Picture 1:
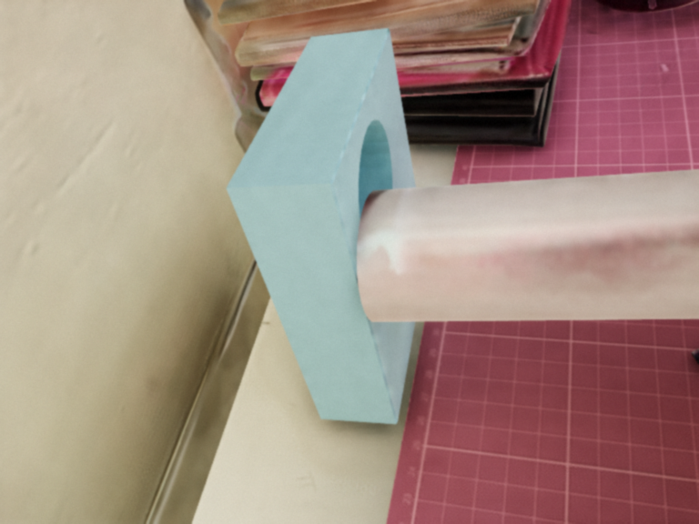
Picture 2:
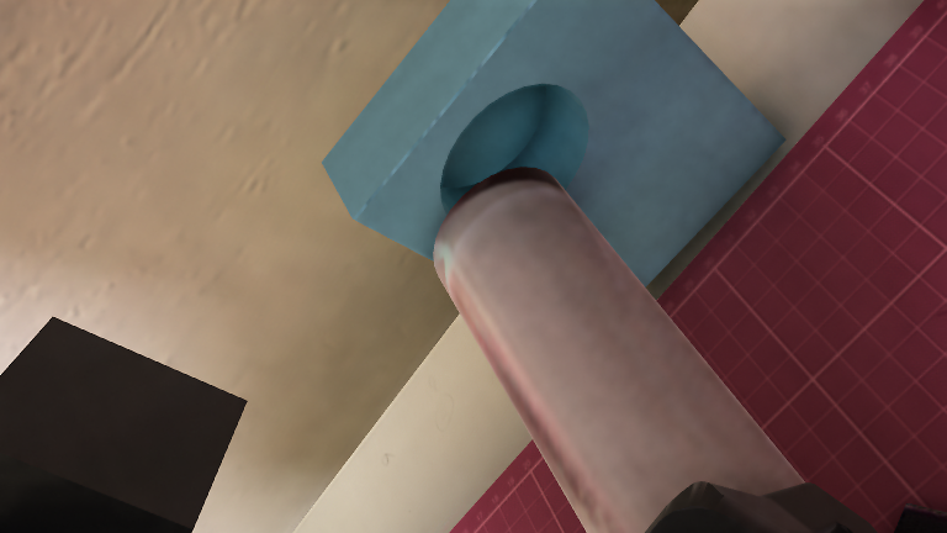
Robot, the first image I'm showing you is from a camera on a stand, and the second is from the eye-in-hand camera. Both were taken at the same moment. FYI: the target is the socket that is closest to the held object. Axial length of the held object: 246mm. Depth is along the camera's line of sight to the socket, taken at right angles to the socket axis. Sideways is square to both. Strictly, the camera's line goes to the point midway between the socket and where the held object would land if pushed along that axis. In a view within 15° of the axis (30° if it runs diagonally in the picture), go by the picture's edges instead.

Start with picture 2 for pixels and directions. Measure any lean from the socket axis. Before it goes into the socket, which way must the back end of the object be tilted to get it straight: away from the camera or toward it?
The back end must be tilted 2.3° away from the camera.
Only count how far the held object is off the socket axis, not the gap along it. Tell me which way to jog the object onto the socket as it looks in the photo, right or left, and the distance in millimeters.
Right, 15.4 millimeters
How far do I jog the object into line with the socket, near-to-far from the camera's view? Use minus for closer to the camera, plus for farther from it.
-15.9 mm
